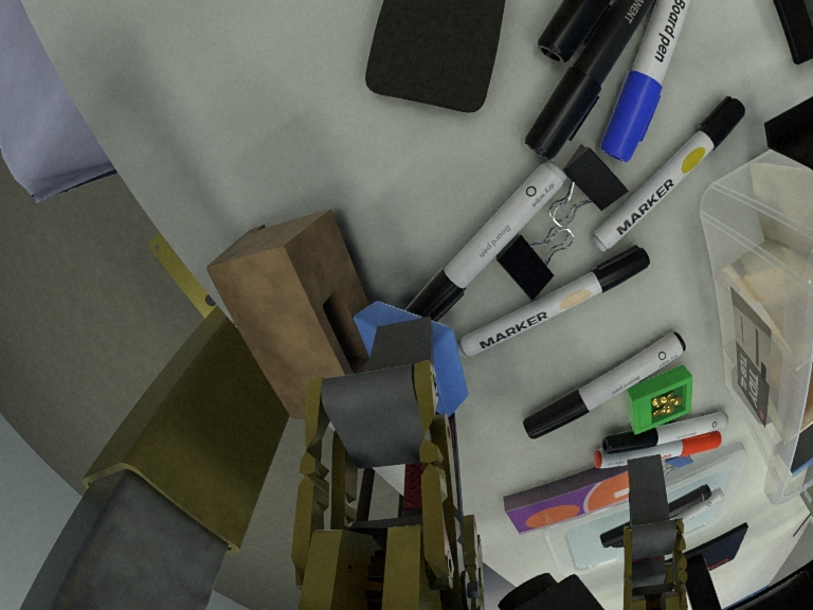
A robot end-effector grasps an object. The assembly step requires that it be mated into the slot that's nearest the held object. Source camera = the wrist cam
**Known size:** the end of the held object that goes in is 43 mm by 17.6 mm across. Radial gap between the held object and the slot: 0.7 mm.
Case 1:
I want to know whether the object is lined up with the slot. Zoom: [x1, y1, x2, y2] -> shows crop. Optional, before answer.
[250, 230, 490, 470]
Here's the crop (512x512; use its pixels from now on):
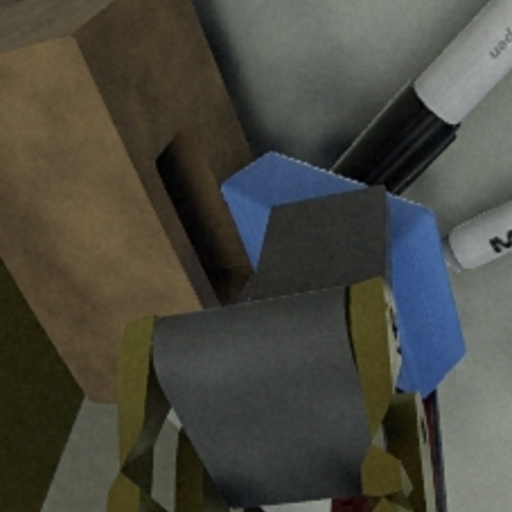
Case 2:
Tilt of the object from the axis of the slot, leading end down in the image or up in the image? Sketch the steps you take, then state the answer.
Leading end at (270, 235)
50 mm back along its center line: (415, 304)
If it were straight, that would be at (463, 219)
The difference has a component of 76.3 px down in the image
At about 4.56 px/mm, that's 76.3 / 4.56 = 16.7 mm
Its tail end leans asin(16.7 / 50) = 20° that way, so its leading end points up in the image
So: Up
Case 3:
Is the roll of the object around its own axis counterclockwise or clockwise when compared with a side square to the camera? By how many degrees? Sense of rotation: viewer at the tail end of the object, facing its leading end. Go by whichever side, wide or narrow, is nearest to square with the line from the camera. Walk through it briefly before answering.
Across its leading end, its midline runs from (244, 254) to (294, 217)
Square to the camera, that would run from (255, 266) to (284, 205)
So it's rolled about 35° clockwise
So: Clockwise, 35 degrees
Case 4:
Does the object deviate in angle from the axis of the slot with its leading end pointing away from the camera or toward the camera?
Away
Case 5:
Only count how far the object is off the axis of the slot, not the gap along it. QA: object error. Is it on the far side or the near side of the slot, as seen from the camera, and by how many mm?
Far side, 18.0 mm
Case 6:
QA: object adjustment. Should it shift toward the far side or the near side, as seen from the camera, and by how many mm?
Near side, 18.0 mm
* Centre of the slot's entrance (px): (207, 220)
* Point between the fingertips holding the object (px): (360, 309)
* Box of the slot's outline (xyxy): [152, 119, 254, 317]
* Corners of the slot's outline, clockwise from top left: (189, 119), (254, 268), (226, 317), (152, 162)
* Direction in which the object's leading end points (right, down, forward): [-0.66, -0.23, 0.71]
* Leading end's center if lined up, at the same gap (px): (231, 218)
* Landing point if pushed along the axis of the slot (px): (247, 237)
